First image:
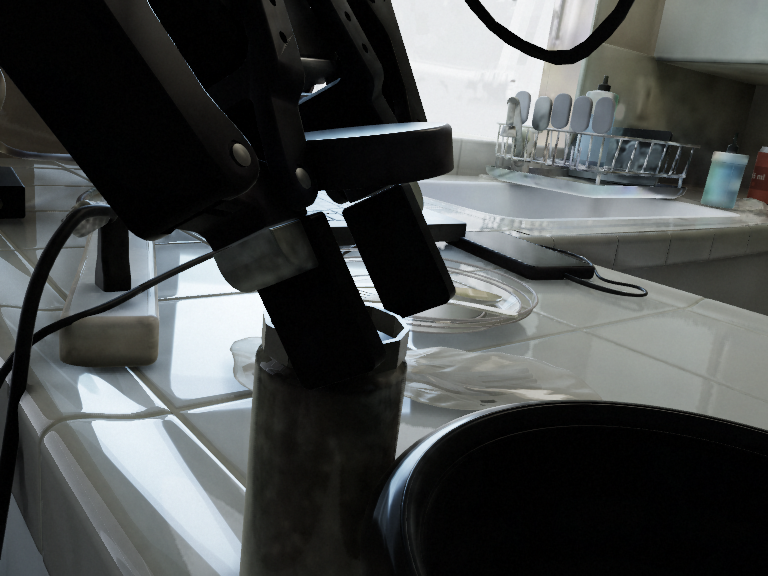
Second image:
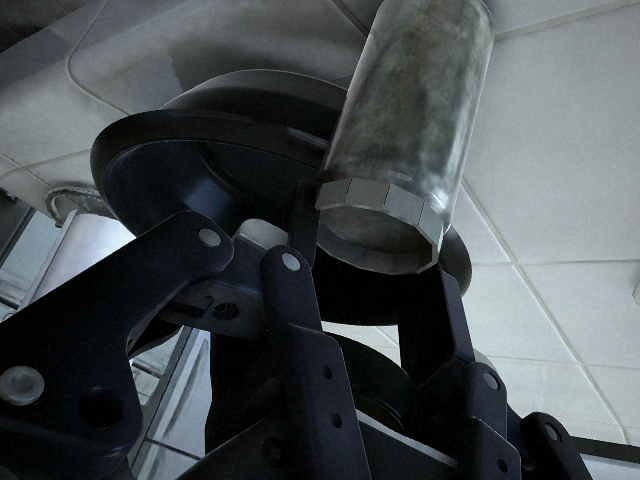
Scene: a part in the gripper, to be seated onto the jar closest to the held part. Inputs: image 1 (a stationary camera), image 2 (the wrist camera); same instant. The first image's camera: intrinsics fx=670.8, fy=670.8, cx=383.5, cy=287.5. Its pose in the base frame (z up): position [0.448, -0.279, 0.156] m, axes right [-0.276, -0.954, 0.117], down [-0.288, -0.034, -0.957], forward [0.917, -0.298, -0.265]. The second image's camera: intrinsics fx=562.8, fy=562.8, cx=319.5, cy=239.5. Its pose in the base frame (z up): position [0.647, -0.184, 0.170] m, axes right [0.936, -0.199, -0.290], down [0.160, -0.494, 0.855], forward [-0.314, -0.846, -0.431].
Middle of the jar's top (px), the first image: (336, 319)
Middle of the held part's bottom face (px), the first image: (364, 176)
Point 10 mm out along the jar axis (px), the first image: (340, 283)
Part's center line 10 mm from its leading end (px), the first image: (360, 135)
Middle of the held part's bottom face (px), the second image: (330, 376)
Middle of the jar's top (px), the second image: (369, 242)
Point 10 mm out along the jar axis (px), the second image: (360, 273)
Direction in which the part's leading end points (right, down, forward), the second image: [0.29, -0.74, 0.60]
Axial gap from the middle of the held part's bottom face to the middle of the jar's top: 38.2 mm
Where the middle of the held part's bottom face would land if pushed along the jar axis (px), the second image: (368, 246)
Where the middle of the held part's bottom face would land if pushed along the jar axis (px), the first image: (348, 320)

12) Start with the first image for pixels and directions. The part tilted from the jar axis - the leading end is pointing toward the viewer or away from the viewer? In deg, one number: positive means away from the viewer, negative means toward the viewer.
1

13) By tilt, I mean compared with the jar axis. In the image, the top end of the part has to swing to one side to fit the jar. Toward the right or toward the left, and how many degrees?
Toward the right, 12°

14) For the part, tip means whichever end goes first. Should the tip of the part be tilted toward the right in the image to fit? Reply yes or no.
no
